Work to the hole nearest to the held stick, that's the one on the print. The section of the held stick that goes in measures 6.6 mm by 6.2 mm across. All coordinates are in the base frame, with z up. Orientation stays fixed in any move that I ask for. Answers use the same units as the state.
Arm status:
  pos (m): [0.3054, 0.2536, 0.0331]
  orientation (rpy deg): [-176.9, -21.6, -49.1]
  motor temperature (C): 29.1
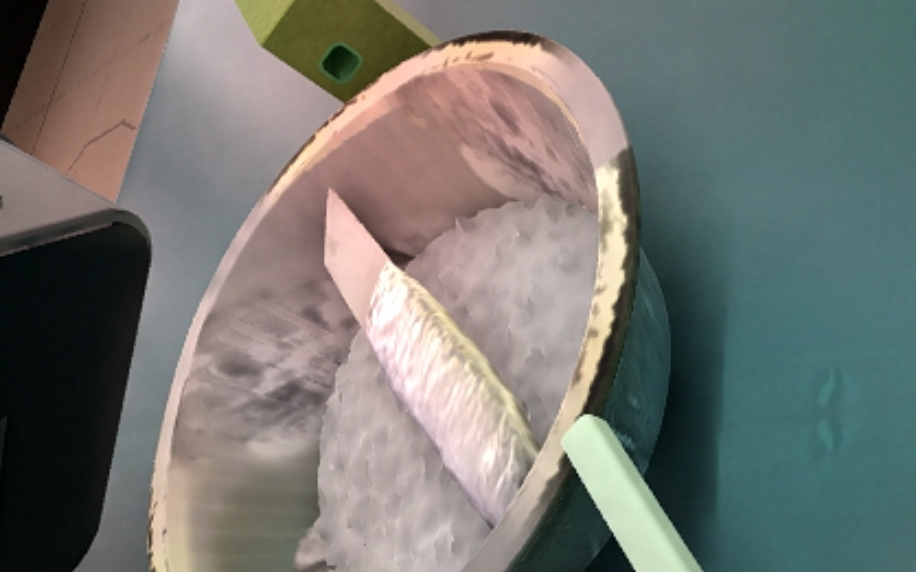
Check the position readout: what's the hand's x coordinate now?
0.3054
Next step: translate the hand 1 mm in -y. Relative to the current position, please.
[0.0000, -0.0010, 0.0000]
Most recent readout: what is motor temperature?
29.1 C
